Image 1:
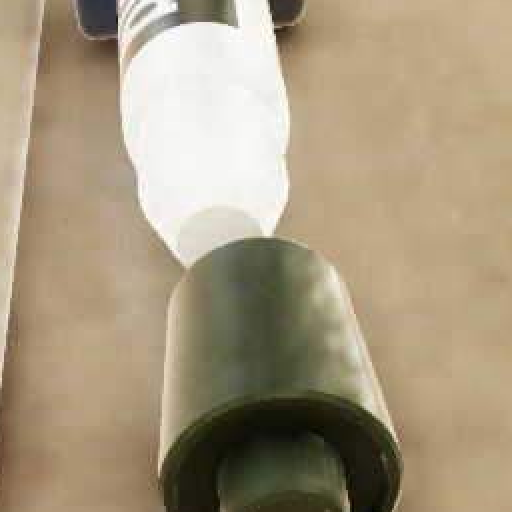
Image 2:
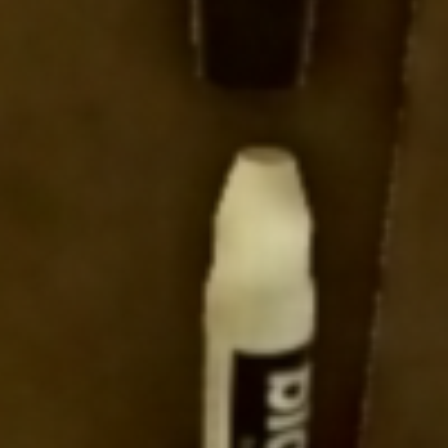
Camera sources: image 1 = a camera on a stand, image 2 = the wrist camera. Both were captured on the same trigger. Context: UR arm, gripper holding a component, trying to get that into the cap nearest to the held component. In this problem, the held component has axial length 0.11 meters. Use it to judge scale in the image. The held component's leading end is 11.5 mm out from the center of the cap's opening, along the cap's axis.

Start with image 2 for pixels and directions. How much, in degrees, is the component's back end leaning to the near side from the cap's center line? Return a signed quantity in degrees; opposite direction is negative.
0

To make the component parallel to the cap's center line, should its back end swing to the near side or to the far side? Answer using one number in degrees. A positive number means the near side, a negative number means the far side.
0

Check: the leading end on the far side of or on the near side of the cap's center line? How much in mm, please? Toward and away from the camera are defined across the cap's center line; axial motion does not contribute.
0.3 mm to the far side

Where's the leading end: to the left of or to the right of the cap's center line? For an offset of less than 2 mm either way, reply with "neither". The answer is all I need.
Right

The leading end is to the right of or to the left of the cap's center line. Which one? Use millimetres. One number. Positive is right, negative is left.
2.7

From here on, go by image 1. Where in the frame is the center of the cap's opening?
[258, 311]

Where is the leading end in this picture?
[220, 243]

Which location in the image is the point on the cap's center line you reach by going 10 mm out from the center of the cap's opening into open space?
[250, 248]

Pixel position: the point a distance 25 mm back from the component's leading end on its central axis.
[205, 115]

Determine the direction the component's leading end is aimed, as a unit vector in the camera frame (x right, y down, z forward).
[0.11, 0.62, -0.78]

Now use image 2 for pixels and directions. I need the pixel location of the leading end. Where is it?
[265, 156]

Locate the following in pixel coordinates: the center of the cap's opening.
[250, 76]

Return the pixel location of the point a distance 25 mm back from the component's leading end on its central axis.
[259, 308]

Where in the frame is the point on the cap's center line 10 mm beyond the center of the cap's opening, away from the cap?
[248, 145]

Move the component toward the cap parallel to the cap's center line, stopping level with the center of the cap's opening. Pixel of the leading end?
[269, 77]

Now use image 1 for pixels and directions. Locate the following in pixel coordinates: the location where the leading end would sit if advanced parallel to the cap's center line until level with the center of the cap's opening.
[227, 317]

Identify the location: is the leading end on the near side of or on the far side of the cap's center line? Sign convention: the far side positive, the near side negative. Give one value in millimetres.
0.2
